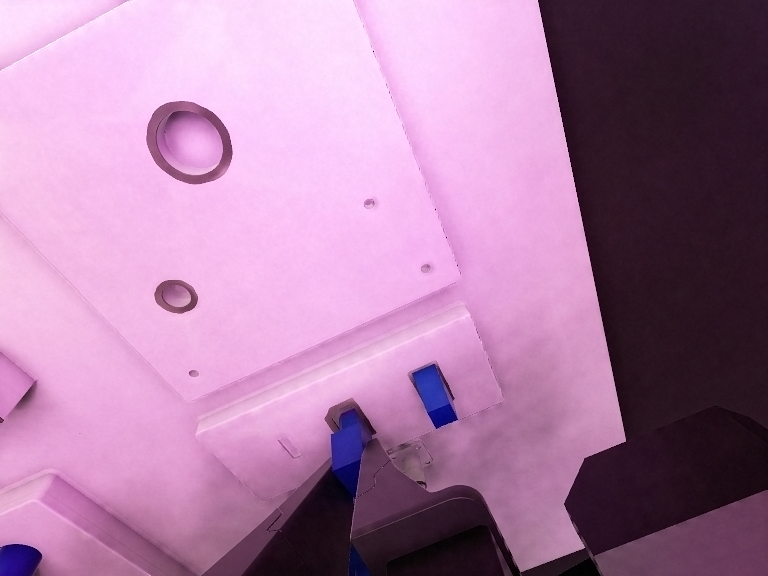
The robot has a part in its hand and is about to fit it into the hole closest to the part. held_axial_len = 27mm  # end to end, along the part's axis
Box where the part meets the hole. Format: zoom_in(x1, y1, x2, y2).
zoom_in(300, 400, 410, 510)
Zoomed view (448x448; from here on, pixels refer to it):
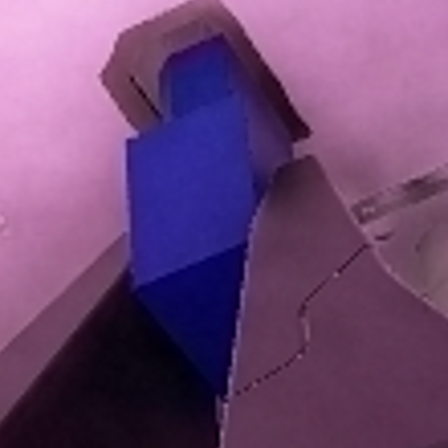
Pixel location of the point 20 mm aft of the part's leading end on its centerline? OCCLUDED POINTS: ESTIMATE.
[240, 266]
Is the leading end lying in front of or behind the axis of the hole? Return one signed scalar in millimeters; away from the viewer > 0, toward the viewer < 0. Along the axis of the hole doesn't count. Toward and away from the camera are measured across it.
0.5
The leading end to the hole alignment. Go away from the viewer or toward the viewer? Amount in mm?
Toward, 0.5 mm
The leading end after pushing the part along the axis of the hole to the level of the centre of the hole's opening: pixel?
[220, 94]
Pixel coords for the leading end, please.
[221, 99]
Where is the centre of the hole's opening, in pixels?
[198, 93]
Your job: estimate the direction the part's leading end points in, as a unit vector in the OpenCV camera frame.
[-0.14, -0.49, 0.86]
